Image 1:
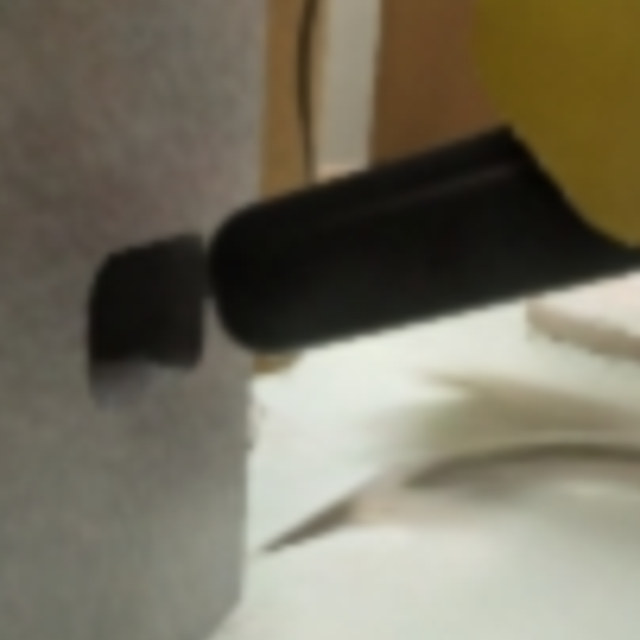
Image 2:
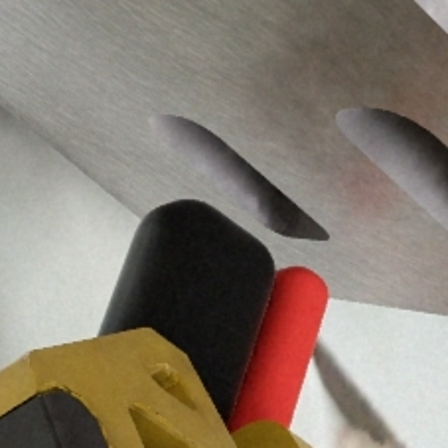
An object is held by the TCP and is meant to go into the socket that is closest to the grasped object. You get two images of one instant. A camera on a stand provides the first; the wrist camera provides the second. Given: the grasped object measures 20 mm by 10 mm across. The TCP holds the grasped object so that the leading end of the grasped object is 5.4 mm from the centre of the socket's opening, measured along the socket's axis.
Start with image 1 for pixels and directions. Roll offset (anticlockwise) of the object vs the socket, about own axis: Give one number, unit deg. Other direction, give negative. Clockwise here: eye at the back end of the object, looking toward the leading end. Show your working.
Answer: Across its leading end, its midline runs from (221, 216) to (255, 347)
Matched to the socket, that would run from (222, 216) to (255, 347)
So it's rolled about 0°
Answer: 0
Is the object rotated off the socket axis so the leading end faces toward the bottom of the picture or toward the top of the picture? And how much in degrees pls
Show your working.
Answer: Leading end at (239, 283)
20 mm back along its center line: (543, 199)
If it were straight, that would be at (544, 300)
The difference has a component of 101.8 px toward the top of the picture
At about 16.69 px/mm, that's 101.8 / 16.69 = 6.1 mm
Its back end leans asin(6.1 / 20) = 18° that way, so its leading end points toward the bottom of the picture
Answer: 18° down
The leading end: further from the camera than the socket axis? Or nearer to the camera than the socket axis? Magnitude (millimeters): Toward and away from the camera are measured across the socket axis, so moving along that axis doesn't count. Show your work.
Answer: Image 1: leading end at (239, 283), socket at (153, 319)
Image 2: leading end at (240, 241), socket at (236, 178)
Let g be the gap along the axis, d the offset away from image 1's camera, and s the offset downward in image 1
s ≈ -2.9 mm
In image 1 it looks 5.9 mm out along the axis: 0.92 g + 0.4 d + 0.01 s = 5.9
In image 2 it looks 3.6 mm across the axis (right is positive): 0.78 d - 0.62 s = 3.6
Solving: g = 5.4 mm, d = 2.3 mm
Answer: 2.3 mm further
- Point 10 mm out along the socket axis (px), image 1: (288, 329)
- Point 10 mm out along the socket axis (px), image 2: (183, 263)
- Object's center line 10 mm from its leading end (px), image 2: (210, 330)
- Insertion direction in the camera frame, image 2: [0.54, -0.84, 0.13]
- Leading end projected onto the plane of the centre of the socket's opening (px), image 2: (269, 195)
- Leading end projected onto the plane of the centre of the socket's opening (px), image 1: (168, 279)
